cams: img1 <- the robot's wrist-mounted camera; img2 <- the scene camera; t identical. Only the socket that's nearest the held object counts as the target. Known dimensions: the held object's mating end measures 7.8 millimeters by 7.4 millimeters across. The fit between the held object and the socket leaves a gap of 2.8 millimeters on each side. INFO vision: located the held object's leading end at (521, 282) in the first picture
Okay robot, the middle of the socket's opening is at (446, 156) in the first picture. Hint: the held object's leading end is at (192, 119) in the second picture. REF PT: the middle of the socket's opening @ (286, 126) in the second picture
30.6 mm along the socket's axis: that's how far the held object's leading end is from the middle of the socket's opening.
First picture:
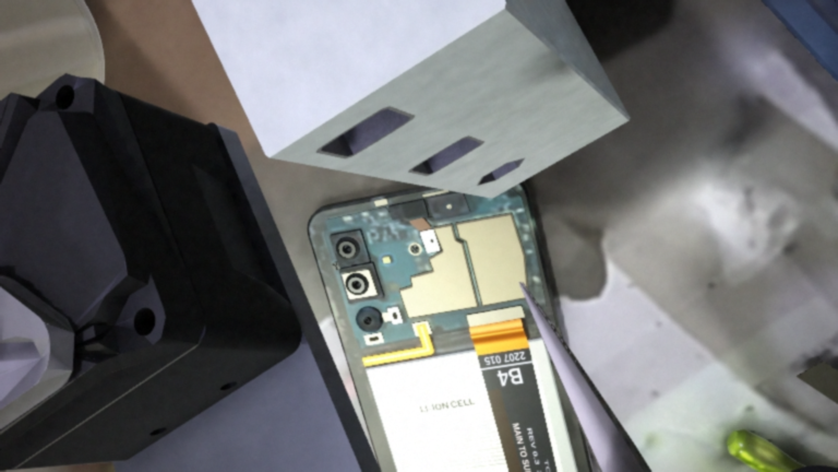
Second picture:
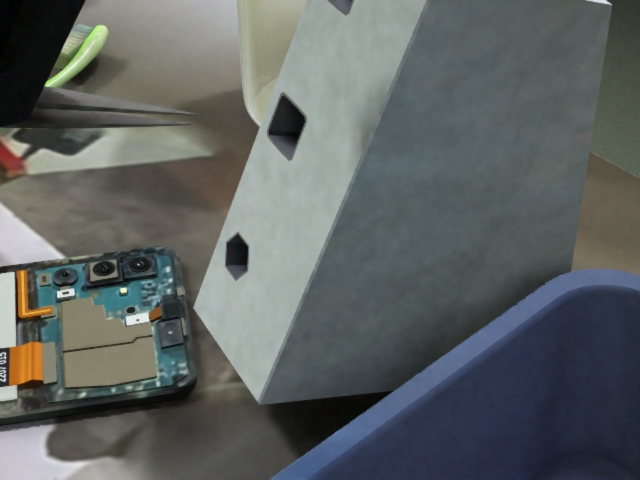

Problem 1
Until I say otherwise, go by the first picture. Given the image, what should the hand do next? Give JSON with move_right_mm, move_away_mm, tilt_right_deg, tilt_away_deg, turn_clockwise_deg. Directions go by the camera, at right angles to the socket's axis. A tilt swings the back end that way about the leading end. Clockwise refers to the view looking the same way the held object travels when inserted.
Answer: {"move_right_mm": -1.7, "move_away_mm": 2.0, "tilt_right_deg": -1, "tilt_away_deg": 2, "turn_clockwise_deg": -6}

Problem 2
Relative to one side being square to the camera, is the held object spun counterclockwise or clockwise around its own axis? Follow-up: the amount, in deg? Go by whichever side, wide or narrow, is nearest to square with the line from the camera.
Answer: 7.4 degrees counterclockwise
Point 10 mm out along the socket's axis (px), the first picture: (468, 198)
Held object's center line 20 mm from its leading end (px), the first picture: (569, 370)
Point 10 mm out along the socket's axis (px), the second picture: (255, 124)
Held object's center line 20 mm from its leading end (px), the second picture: (123, 113)
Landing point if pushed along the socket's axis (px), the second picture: (291, 125)
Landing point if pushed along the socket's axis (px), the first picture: (453, 151)
